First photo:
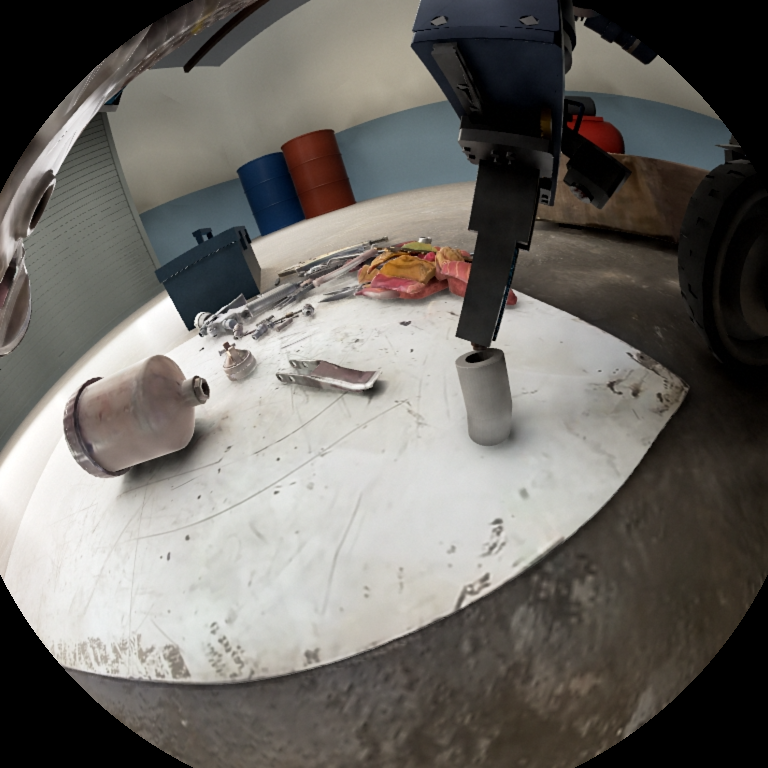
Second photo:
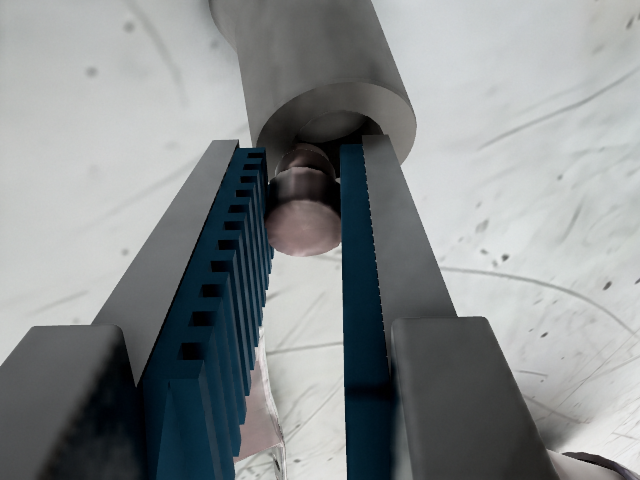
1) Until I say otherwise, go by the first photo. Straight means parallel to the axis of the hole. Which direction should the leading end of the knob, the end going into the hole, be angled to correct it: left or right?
right

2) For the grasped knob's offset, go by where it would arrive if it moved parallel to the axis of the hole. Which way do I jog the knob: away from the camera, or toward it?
toward

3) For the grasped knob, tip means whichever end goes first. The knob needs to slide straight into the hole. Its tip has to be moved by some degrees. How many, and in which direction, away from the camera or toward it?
8 degrees, away from the camera.

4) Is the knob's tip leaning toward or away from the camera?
It's leaning toward the camera.

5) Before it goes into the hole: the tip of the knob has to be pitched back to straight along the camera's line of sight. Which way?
Away from the lens

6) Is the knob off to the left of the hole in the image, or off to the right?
It's off to the right.

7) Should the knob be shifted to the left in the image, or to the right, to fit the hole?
It should be shifted to the left.
